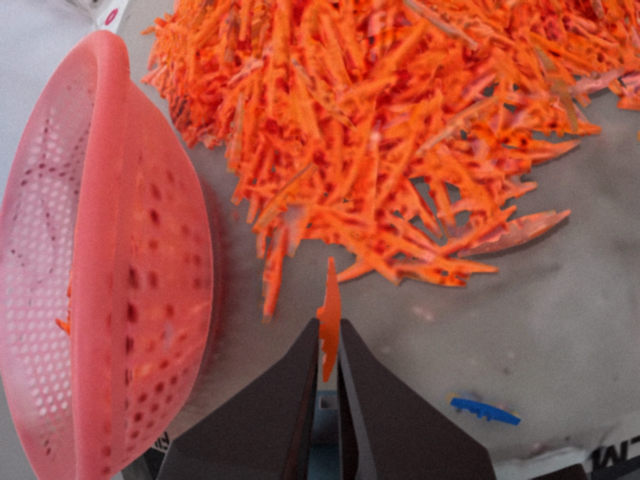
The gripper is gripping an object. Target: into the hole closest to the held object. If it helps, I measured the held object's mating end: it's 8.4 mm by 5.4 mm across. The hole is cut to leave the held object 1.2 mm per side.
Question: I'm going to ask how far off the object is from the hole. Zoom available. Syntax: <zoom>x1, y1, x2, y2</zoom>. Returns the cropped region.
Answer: <zoom>260, 310, 400, 450</zoom>
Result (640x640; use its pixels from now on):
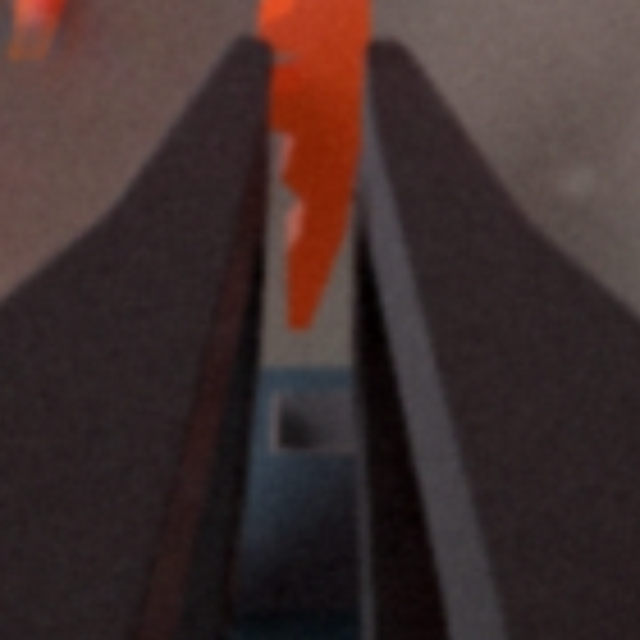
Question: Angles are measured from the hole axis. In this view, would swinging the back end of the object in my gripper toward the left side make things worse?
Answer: No
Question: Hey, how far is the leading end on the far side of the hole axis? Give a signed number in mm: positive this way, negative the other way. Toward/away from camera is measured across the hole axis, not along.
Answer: 0
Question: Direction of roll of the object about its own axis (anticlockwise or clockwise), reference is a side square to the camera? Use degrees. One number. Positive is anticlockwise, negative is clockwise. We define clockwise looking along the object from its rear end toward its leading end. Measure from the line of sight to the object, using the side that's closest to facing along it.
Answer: 2
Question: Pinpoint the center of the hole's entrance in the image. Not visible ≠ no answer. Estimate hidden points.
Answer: (337, 421)
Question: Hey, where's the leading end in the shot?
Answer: (299, 311)
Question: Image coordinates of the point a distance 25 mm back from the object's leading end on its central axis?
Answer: (318, 54)
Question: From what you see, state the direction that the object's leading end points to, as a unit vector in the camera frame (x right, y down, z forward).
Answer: [-0.05, 0.98, 0.22]
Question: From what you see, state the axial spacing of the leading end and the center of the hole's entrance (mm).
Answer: 13 mm
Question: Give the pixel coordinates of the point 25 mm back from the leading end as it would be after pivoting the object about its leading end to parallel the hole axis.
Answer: (295, 53)
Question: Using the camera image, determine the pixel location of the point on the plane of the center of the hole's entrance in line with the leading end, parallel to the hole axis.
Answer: (301, 421)
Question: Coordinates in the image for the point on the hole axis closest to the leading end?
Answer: (337, 311)
